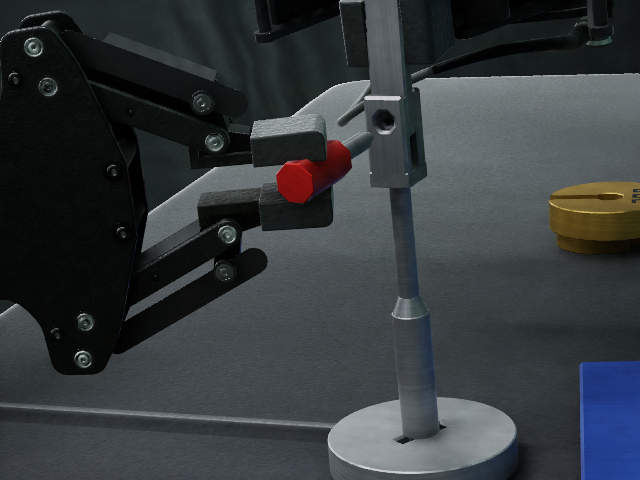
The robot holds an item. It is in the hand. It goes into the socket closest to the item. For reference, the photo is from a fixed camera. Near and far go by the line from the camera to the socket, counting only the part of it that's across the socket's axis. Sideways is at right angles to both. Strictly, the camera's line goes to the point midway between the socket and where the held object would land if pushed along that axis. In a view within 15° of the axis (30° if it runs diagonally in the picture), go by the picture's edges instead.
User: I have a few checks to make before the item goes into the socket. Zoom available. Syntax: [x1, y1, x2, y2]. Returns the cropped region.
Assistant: [270, 60, 420, 210]
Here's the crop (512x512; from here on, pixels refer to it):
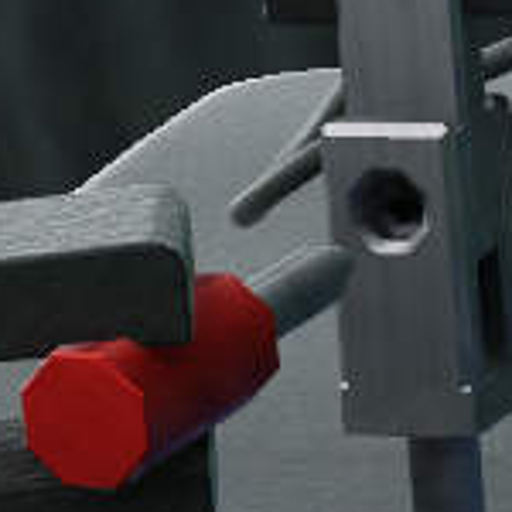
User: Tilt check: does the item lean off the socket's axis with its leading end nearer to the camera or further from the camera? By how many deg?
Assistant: further, 1 degree
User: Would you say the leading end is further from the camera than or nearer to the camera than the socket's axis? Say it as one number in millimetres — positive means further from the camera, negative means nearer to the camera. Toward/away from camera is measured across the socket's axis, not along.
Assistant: -2.7
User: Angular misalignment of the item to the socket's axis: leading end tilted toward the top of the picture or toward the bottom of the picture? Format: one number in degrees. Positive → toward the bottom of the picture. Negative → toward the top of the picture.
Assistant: -1
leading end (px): (339, 263)
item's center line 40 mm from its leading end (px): (107, 407)
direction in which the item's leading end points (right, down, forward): [0.44, -0.31, 0.84]
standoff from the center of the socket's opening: 15.9 mm
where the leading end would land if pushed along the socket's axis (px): (425, 213)
